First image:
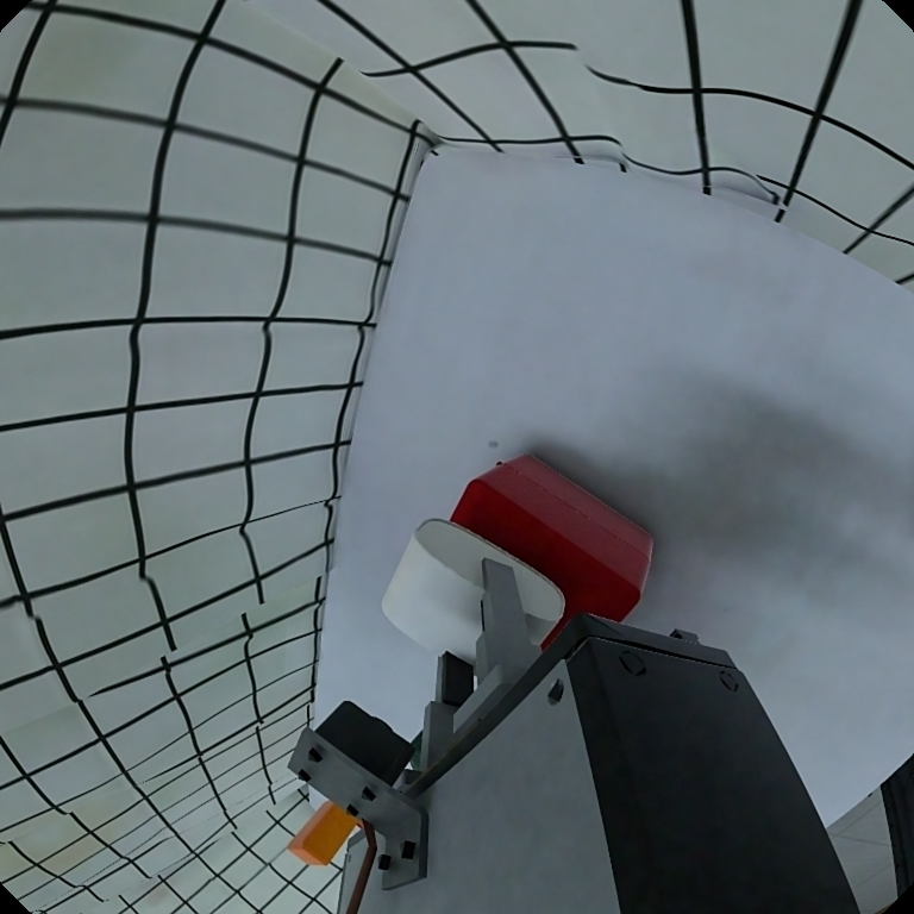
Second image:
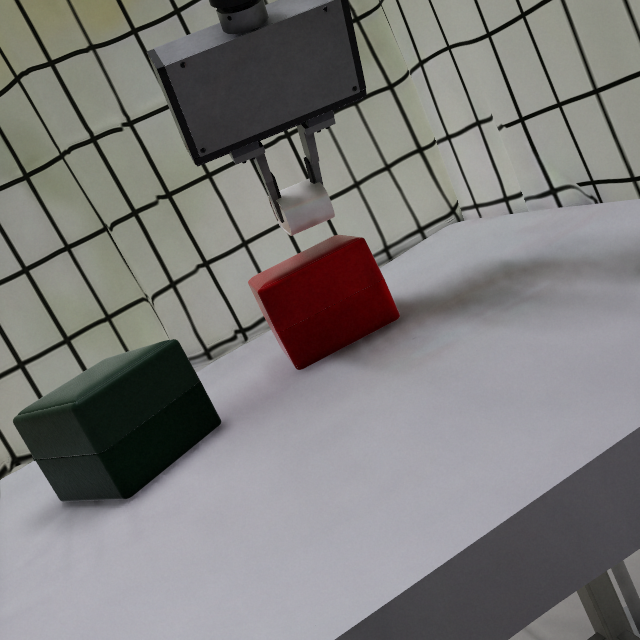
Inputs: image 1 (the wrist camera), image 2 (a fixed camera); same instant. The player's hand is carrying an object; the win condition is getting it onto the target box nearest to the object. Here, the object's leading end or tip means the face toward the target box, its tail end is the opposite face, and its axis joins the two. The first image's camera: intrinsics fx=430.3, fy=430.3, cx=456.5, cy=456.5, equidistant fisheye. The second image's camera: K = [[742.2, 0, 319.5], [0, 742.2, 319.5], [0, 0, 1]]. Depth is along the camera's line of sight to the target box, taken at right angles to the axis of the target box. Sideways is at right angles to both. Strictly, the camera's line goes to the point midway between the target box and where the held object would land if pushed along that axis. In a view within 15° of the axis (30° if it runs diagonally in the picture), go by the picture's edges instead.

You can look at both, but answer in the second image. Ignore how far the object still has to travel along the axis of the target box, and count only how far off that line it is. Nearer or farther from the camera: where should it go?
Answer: nearer

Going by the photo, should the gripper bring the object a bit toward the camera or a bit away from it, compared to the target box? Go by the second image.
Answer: A bit toward the camera, 18 mm.

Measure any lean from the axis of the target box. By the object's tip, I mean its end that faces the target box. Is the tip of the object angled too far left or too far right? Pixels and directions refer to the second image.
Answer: Too far left

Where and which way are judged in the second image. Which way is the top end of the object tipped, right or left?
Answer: It's tipped right.

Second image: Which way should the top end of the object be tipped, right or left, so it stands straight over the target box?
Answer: It should be tipped left.

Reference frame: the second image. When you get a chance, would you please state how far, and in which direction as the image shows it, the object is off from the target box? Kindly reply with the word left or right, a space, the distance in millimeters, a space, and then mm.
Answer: right 19 mm

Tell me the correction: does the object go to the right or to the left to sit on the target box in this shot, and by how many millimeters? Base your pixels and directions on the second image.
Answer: To the left, 19 millimeters

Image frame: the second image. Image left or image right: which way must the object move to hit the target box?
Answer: Image left

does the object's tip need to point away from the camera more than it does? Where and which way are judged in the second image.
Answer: no
